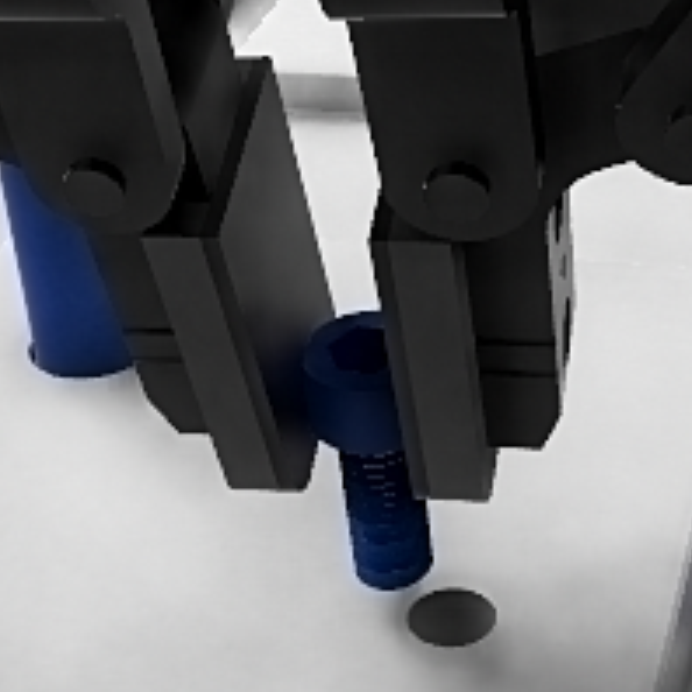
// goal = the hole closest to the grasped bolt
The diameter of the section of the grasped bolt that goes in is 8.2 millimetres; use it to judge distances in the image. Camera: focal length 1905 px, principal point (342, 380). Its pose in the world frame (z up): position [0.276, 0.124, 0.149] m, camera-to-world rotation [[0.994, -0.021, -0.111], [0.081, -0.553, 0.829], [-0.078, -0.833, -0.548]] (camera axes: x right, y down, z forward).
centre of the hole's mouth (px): (452, 616)
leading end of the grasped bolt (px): (394, 564)
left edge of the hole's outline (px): (408, 619)
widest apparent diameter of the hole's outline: 87 px
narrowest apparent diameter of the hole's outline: 57 px
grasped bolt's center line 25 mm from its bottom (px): (369, 375)
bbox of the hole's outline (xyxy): [409, 588, 495, 645]
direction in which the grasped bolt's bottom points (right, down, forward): [0.11, 0.78, 0.61]
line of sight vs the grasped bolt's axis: 46°
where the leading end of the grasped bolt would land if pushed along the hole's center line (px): (396, 596)
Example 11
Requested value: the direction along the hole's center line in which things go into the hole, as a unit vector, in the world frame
[0.00, 0.00, -1.00]
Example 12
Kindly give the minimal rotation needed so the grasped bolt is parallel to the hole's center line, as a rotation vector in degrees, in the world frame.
[-5, 1, 0]
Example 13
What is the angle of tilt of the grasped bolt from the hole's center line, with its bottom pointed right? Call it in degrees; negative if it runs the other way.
2
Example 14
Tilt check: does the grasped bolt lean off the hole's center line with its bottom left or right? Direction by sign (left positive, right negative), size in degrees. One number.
-2
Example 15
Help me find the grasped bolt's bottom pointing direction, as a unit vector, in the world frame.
[0.02, 0.09, -1.00]
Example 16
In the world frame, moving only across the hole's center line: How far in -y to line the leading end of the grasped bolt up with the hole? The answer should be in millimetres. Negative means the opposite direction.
3.3
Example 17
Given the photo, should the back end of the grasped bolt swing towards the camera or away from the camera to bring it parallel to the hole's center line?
away
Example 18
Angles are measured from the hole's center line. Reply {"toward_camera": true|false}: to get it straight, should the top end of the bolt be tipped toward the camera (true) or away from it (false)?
{"toward_camera": false}
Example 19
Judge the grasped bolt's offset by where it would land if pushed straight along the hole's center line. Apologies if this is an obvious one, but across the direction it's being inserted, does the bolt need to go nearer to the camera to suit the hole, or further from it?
nearer
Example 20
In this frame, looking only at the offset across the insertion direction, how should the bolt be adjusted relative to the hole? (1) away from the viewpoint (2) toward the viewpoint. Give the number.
2
